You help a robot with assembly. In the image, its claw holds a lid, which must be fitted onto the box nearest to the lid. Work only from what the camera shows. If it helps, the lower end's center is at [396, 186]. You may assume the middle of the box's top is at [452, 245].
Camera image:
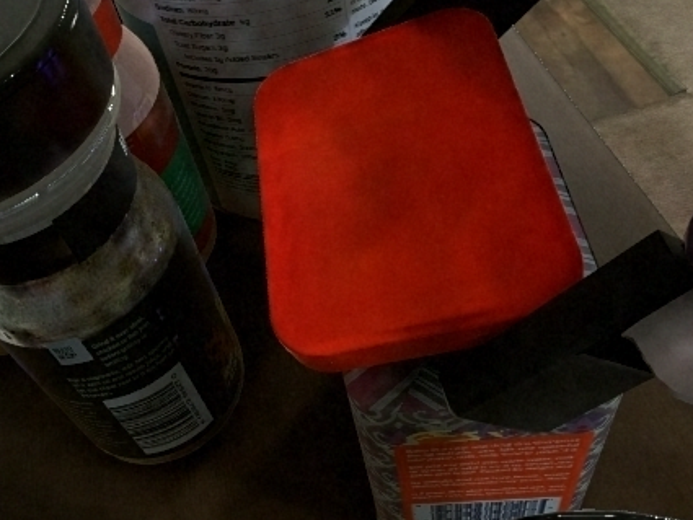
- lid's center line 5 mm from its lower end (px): [389, 169]
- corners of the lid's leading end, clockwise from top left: [263, 98], [485, 22], [600, 323], [289, 383]
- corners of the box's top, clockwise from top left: [315, 146], [530, 106], [653, 389], [353, 421]
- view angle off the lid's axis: 38 deg
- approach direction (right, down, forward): [0.27, 0.62, 0.74]
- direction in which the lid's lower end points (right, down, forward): [0.43, 0.54, 0.73]
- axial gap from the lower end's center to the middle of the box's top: 0.017 m
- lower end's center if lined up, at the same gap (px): [452, 185]
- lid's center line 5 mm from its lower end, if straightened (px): [394, 167]
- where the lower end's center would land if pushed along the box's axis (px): [402, 245]
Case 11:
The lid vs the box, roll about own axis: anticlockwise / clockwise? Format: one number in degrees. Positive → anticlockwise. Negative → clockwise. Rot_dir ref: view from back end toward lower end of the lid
0
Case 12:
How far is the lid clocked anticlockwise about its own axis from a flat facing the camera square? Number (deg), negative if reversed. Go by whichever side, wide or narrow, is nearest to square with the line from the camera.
-7
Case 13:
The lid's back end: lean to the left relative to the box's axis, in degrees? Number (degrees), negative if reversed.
9
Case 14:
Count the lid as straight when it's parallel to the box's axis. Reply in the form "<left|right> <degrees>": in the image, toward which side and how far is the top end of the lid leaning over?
left 9
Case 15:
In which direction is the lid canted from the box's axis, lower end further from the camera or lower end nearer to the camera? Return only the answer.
further
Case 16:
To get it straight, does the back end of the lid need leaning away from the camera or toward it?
Away from the camera
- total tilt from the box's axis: 11 deg
